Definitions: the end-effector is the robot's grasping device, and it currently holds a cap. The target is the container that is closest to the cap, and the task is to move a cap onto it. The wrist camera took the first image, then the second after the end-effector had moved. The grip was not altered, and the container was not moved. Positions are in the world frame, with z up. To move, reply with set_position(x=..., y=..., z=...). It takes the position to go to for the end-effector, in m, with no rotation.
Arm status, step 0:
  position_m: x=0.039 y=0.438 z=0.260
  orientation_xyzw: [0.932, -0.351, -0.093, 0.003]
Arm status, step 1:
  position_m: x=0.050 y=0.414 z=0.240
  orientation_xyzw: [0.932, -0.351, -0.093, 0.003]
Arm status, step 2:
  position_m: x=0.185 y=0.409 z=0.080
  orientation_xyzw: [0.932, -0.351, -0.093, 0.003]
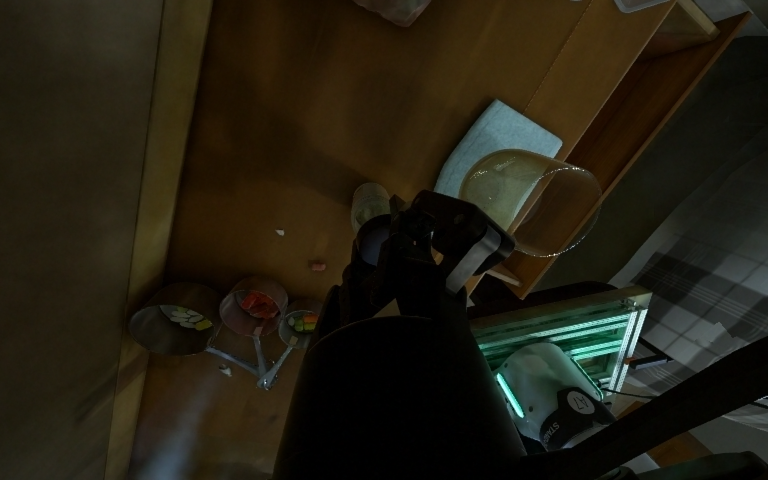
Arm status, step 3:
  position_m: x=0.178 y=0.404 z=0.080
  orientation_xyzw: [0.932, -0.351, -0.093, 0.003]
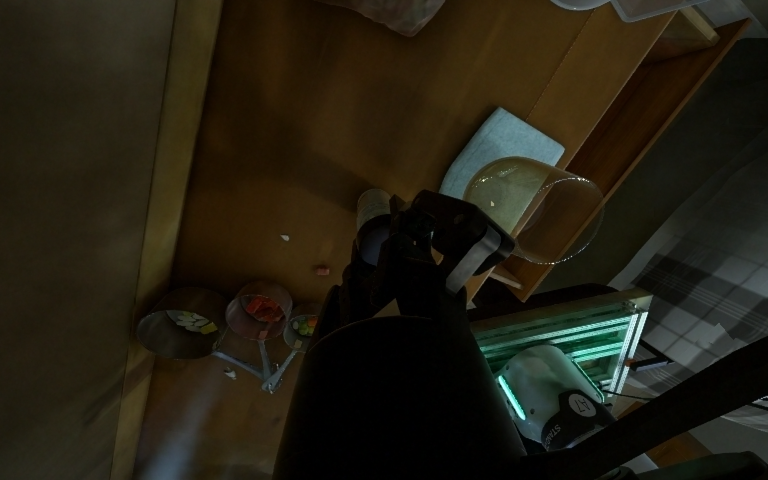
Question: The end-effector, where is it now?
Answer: x=0.178 y=0.404 z=0.080
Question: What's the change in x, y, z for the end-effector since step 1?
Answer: x=0.128 y=-0.010 z=-0.160
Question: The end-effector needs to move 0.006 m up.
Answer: set_position(x=0.178, y=0.404, z=0.086)
